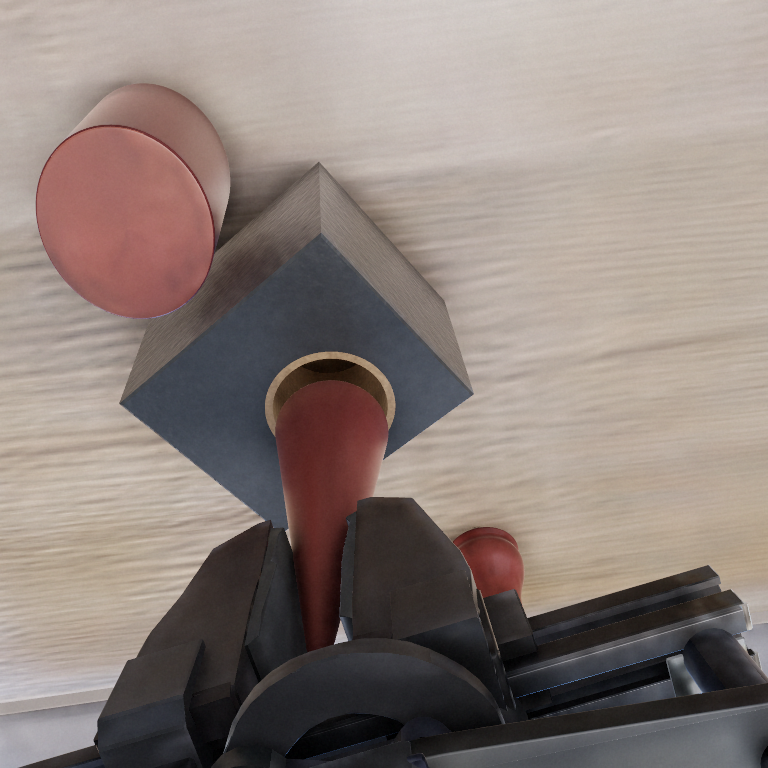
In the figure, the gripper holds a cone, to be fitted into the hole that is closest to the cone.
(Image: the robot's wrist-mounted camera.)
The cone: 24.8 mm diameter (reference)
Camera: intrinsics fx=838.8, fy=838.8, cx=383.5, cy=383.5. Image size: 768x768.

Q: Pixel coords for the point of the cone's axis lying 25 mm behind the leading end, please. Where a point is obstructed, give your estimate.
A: [329, 484]
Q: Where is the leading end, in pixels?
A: [332, 432]
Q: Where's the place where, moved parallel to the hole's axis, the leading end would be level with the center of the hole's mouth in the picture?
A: [331, 420]
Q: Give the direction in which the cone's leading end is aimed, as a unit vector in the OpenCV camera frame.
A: [-0.03, -0.35, 0.94]
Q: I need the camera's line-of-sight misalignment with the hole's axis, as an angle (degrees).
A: 33
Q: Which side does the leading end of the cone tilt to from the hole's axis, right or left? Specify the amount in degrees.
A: 2° right
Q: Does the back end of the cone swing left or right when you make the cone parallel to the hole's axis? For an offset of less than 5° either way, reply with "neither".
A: neither
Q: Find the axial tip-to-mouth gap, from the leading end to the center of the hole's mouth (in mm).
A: 5
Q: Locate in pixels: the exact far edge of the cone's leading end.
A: [333, 482]
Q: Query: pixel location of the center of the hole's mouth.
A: [330, 408]
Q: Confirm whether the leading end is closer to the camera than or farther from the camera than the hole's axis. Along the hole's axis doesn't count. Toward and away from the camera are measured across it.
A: farther
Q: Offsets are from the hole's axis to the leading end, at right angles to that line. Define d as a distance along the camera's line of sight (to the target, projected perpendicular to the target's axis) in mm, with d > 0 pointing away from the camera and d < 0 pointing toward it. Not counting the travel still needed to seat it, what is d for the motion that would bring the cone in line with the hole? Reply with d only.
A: -3
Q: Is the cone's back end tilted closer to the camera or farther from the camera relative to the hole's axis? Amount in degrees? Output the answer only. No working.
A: 11° closer
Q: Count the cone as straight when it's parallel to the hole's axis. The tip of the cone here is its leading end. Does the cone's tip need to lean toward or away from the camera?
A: It needs to lean toward the camera.
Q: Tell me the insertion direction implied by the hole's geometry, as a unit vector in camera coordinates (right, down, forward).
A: [-0.08, -0.51, 0.85]
